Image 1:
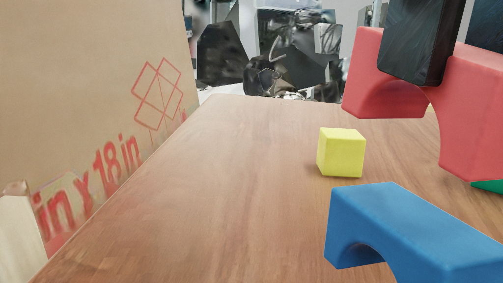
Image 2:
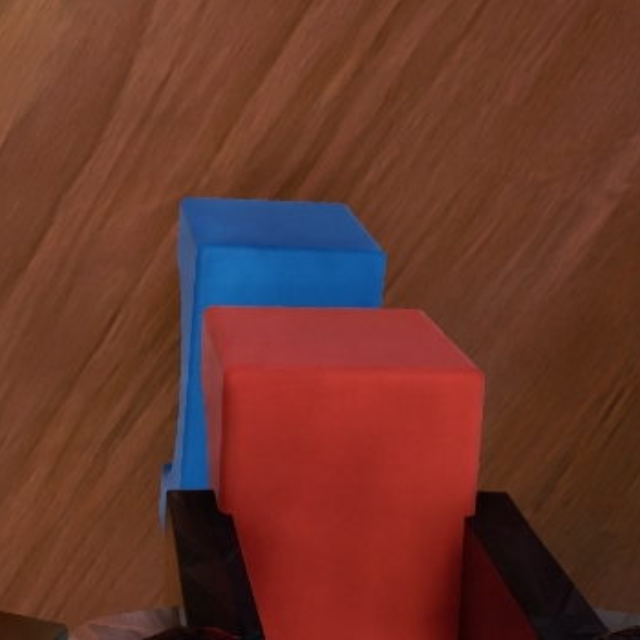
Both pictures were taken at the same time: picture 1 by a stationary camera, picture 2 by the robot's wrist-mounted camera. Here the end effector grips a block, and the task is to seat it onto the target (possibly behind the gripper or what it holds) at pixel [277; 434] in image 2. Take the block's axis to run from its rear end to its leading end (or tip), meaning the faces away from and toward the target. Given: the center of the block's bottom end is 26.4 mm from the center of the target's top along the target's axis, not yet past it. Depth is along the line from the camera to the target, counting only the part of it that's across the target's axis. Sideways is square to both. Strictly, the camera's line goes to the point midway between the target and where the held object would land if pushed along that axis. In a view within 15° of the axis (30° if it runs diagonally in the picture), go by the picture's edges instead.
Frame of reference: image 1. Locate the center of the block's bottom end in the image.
x=428, y=139
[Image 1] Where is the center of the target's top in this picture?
x=414, y=215
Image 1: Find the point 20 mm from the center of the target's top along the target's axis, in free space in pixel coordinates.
x=424, y=158
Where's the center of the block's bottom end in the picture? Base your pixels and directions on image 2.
x=302, y=518
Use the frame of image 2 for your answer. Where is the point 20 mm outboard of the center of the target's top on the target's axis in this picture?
x=300, y=494
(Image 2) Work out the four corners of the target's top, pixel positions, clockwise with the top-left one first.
x=197, y=245, x=390, y=252, x=350, y=607, x=172, y=602
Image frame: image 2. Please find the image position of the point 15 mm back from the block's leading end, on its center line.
x=321, y=565
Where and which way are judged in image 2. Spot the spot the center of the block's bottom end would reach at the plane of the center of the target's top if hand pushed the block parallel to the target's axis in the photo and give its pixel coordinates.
x=272, y=436
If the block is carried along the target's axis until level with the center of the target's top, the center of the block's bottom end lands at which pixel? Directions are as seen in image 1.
x=415, y=215
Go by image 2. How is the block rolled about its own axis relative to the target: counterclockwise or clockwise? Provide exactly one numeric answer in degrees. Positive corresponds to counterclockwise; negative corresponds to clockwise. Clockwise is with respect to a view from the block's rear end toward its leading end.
1.6
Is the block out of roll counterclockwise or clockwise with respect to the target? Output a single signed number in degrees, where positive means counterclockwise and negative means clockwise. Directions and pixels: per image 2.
1.6
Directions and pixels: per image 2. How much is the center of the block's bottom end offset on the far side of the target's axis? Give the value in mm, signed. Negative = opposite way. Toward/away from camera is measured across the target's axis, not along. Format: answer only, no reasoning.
0.1
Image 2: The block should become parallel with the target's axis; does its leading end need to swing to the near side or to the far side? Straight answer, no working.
Near side
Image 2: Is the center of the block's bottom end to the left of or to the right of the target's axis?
Left
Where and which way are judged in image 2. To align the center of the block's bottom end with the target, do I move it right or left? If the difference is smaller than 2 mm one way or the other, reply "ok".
ok
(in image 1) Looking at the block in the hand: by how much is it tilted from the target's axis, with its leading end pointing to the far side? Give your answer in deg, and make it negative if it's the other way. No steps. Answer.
2.7
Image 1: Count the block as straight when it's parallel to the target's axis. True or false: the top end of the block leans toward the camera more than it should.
True
